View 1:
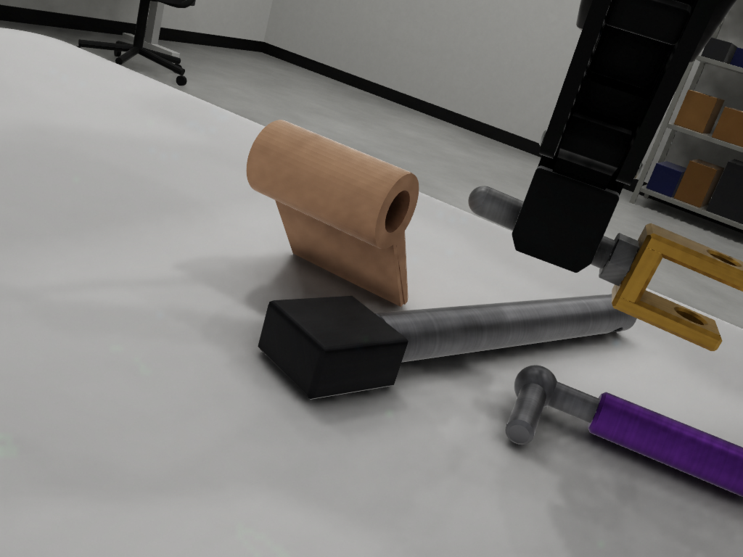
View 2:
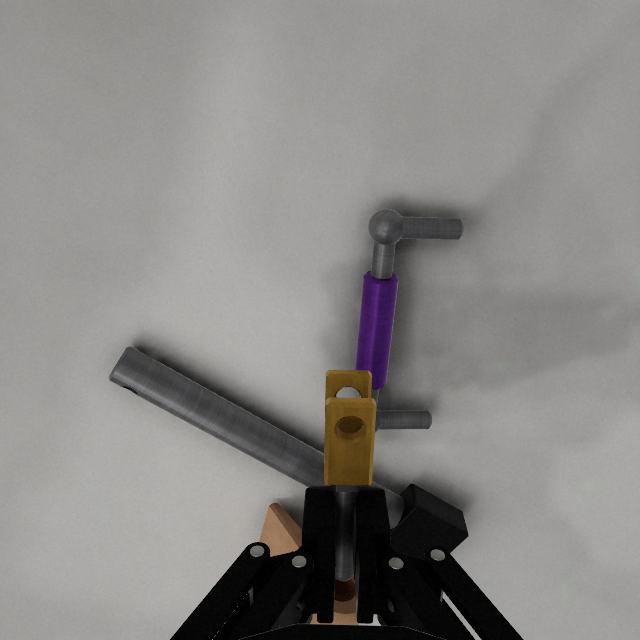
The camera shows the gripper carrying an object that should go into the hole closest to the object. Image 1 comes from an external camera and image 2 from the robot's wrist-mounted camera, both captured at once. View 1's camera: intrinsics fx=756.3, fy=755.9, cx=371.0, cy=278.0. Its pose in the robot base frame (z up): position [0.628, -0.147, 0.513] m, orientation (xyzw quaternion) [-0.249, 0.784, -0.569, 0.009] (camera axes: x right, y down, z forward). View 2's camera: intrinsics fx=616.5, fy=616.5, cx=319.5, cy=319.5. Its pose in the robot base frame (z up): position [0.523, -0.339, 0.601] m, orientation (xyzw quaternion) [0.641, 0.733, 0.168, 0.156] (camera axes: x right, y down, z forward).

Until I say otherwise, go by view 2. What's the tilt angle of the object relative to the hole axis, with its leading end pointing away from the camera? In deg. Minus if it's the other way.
0.0
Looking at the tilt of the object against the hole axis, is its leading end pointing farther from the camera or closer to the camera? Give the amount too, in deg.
0.0°
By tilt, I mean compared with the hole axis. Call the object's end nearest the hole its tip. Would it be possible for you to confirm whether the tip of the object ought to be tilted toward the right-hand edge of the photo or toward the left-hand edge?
It ought to be tilted toward the left-hand edge.
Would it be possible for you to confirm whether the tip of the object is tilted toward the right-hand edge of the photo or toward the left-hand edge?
It is tilted toward the right-hand edge.
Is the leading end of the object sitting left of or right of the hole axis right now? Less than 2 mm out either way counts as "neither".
neither
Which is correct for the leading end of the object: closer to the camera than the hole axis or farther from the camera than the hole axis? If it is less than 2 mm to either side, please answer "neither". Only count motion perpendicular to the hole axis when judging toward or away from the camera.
Closer
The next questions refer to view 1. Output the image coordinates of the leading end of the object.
(469, 195)
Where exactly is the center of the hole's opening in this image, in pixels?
(397, 211)
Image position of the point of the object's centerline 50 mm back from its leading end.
(677, 284)
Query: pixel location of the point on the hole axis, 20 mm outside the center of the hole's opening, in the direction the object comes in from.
(470, 243)
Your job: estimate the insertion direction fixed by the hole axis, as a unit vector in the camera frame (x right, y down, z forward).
[-0.83, -0.40, 0.40]
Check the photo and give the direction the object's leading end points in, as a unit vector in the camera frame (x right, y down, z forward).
[-0.90, -0.41, 0.17]
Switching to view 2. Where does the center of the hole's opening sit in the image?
(339, 586)
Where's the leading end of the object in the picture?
(342, 577)
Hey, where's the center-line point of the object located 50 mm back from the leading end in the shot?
(348, 428)
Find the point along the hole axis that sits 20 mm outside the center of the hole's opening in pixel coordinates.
(356, 541)
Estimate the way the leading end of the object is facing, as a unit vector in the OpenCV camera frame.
[-0.01, 0.92, 0.38]
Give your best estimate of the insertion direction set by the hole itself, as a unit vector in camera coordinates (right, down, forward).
[-0.24, 0.87, 0.44]
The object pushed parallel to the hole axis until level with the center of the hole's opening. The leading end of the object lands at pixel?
(329, 611)
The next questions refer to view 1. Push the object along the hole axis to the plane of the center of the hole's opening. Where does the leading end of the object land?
(415, 172)
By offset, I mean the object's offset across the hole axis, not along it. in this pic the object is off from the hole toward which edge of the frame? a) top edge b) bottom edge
a
